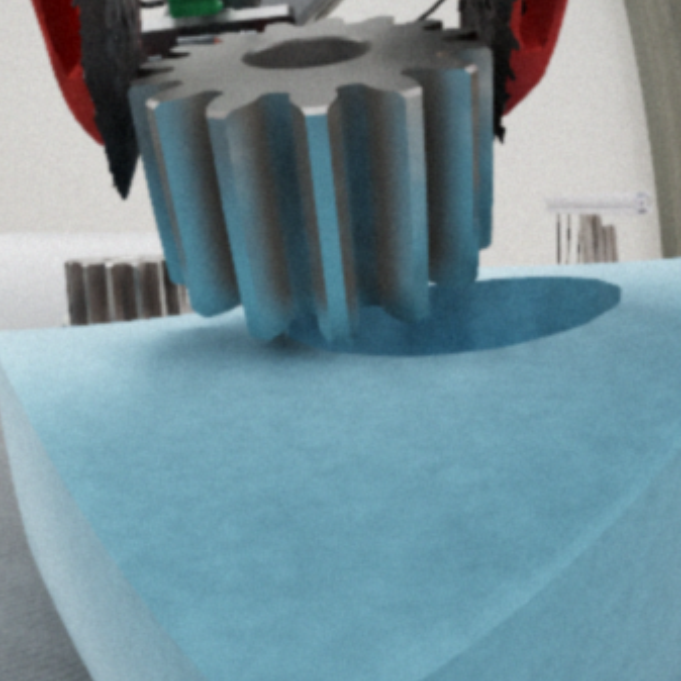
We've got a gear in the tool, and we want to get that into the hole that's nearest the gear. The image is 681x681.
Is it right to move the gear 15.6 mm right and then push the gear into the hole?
Not yet. Swing the gear's back end 27.6 degrees away from the camera, pivoting on its lower end. Then make that move, and push it straight in.
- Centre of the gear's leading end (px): (328, 239)
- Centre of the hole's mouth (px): (453, 308)
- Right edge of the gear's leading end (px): (488, 225)
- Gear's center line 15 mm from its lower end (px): (316, 135)
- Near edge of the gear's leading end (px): (317, 346)
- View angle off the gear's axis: 58.5 degrees
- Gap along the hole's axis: 11.0 mm
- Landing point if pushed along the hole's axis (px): (335, 320)
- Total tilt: 27.6 degrees
